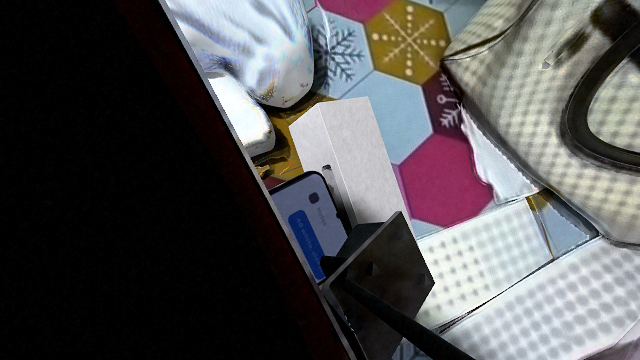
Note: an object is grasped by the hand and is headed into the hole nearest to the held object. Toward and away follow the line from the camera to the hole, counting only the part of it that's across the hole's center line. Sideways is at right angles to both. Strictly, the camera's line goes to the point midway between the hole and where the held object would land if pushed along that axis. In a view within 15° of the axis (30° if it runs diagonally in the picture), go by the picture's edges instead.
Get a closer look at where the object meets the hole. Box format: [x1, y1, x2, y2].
[250, 90, 480, 320]
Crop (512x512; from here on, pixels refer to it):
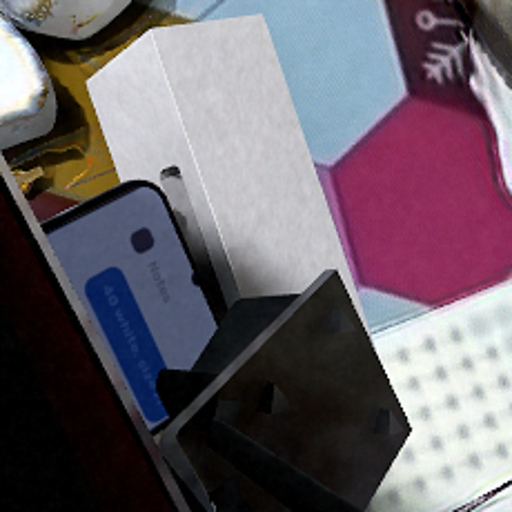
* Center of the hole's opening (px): (204, 276)
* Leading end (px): (197, 274)
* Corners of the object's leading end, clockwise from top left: (153, 183), (163, 182), (240, 363), (227, 355)
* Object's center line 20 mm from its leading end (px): (143, 306)
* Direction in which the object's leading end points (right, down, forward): [0.84, -0.43, 0.34]
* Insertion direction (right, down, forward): [0.77, -0.29, 0.56]
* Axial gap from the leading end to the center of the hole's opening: 6.3 mm
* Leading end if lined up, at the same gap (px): (190, 284)
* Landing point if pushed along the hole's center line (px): (212, 266)
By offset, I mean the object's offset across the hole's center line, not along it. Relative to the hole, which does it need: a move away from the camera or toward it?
away
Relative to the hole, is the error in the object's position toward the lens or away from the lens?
Toward the lens
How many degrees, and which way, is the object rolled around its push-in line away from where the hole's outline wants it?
6.0° clockwise.
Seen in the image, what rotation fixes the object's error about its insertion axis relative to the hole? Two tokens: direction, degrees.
anticlockwise 6.0
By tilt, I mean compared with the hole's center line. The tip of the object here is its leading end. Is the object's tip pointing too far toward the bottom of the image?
No
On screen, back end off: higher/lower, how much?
Lower, 3.3°
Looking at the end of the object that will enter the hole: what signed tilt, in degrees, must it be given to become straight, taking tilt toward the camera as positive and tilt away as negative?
-15.4°
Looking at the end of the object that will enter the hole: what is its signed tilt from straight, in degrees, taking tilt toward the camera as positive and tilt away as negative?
15.4°
